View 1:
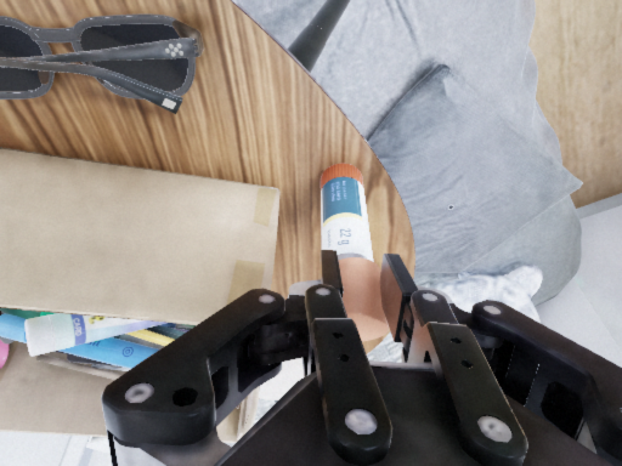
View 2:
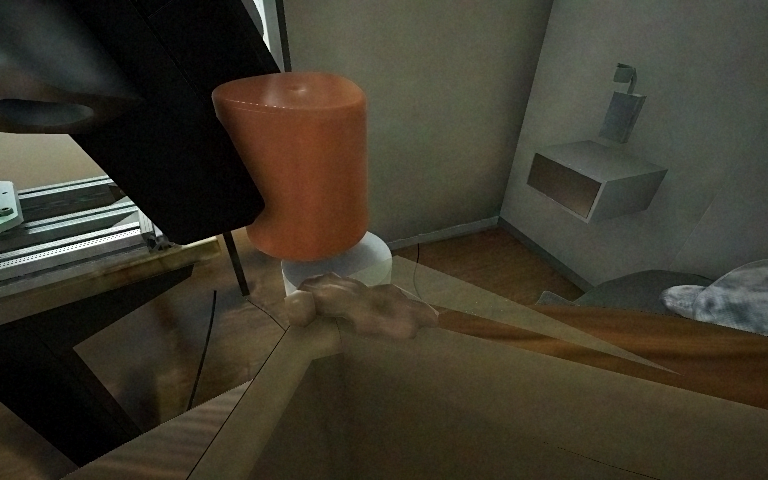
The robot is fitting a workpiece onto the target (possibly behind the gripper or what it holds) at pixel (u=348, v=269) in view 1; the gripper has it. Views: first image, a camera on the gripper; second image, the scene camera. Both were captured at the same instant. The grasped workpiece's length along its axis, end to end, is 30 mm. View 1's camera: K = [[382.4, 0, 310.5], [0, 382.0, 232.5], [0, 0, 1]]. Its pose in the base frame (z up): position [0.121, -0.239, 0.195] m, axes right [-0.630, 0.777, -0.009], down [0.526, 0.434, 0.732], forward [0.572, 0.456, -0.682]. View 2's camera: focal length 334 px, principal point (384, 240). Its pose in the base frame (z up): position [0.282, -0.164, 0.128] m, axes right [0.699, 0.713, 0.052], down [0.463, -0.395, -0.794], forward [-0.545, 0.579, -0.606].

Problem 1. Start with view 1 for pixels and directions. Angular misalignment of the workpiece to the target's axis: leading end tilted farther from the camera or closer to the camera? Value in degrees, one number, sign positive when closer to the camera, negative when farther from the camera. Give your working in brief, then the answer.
If it were straight, the workpiece would be seen about 53° from end-on
It's seen about 54° from end-on
Its tail end leans 54 - 53 = 1° farther from the camera, so its leading end points closer to the camera
=> 1
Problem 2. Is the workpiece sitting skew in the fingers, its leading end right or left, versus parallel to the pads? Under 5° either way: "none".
none
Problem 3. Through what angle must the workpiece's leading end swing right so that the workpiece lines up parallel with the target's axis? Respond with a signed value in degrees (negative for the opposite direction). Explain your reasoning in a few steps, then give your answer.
Leading end at (352, 274)
20 mm back along its center line: (355, 310)
If it were straight, that would be at (355, 310)
The difference has a component of 0.5 px left
At about 2.22 px/mm, that's 0.5 / 2.22 = 0.2 mm
Its tail end leans asin(0.2 / 20) = 1° that way, so its leading end points right
=> -1
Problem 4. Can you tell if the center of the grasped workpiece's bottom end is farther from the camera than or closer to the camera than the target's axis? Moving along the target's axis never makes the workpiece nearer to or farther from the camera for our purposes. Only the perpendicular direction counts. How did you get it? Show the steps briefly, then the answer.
View 1: leading end at (352, 274), target at (348, 269)
View 2: leading end at (309, 222), target at (337, 256)
Let g be the gap along the axis, d the offset away from view 1's camera, and s the offset to the right in view 1
s ≈ 2.1 mm
In view 1 it looks 2.7 mm out along the axis: 0.79 g + 0.61 d = 2.7
In view 2 it looks -6.2 mm across the axis (right is positive): 0.99 d + 0.13 s = -6.2
Solving: g = 8.5 mm, d = -6.5 mm
=> Closer
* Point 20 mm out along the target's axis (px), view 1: (350, 302)
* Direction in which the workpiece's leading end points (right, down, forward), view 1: [0.02, -0.74, 0.68]
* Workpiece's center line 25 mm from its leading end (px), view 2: (298, 114)
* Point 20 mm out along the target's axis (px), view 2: (334, 184)
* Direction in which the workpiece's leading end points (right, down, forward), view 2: [-0.06, 0.79, 0.62]
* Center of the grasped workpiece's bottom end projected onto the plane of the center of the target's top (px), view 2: (312, 250)
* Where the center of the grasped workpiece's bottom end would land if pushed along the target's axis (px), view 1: (351, 261)
